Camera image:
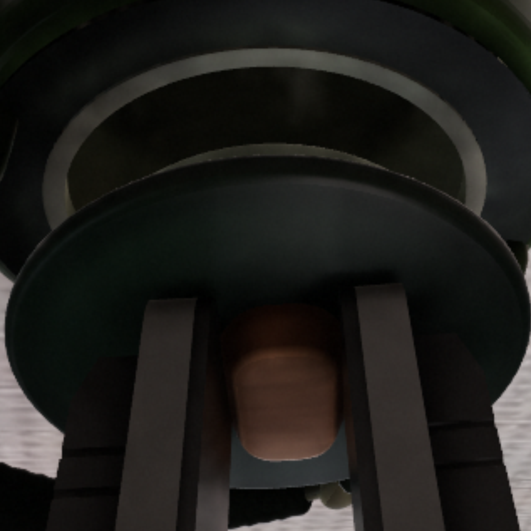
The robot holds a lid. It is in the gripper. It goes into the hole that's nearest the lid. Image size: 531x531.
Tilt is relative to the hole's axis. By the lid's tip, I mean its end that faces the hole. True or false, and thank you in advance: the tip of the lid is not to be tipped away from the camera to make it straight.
True
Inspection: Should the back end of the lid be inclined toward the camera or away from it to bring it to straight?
The back end should be inclined 7° away from the camera.
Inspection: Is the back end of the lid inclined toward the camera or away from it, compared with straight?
The back end is inclined 7° toward the camera.
